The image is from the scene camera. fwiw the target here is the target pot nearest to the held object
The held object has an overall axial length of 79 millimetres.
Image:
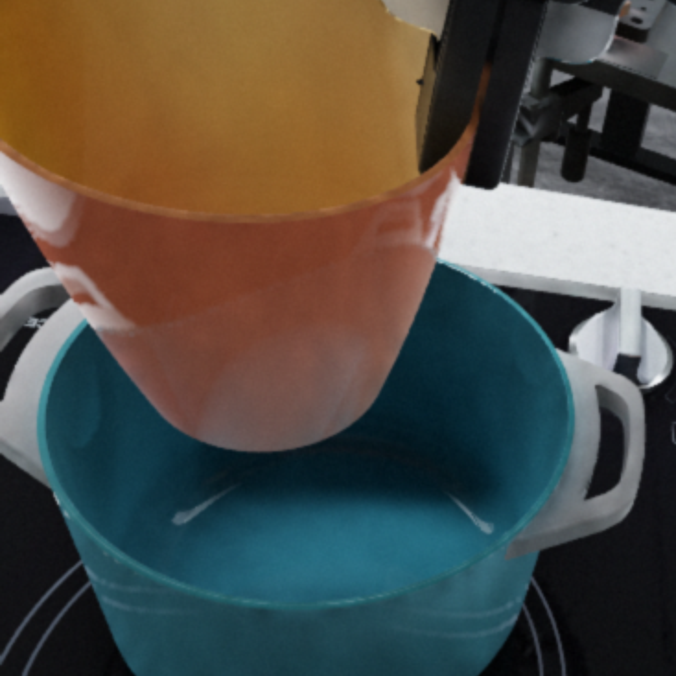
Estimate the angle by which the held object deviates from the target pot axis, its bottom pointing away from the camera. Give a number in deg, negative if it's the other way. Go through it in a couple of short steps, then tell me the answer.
Bottom at [270, 364]
50 mm back along its center line: [252, 194]
If it were straight, that would be at [256, 181]
The difference has a component of 11.9 px closer to the camera
At about 3.17 px/mm, that's 11.9 / 3.17 = 3.8 mm
Its back end leans asin(3.8 / 50) = 4° that way, so its bottom points farther from the camera
Answer: 4

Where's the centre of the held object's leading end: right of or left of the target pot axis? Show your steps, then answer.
Bottom at [270, 364], target pot at [331, 390]
Gap along the axis ≈ 4.3 mm
Pushed straight in, it lands at [271, 377]
Its miss has a component of 59.0 px left
Scale that way ≈ 4.7 px/mm
Offset = 59.0 / 4.7 = 12.6 mm
Answer: Left

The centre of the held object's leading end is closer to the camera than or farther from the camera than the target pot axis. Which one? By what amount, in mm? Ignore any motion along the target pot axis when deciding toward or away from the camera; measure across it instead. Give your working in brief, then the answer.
Bottom at [270, 364], target pot at [331, 390]
Gap along the axis ≈ 4.3 mm
Pushed straight in, it lands at [271, 377]
Its miss has a component of 15.7 px farther from the camera
Scale that way ≈ 3.15 px/mm
Offset = 15.7 / 3.15 = 5.0 mm
Answer: Farther, 5.0 mm

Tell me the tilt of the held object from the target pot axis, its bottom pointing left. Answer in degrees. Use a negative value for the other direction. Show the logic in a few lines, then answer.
Bottom at [270, 364]
50 mm back along its center line: [252, 194]
If it were straight, that would be at [256, 181]
The difference has a component of 4.8 px left
At about 5.84 px/mm, that's 4.8 / 5.84 = 0.8 mm
Its back end leans asin(0.8 / 50) = 1° that way, so its bottom points right
Answer: -1

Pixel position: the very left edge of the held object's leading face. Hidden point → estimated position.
[143, 368]
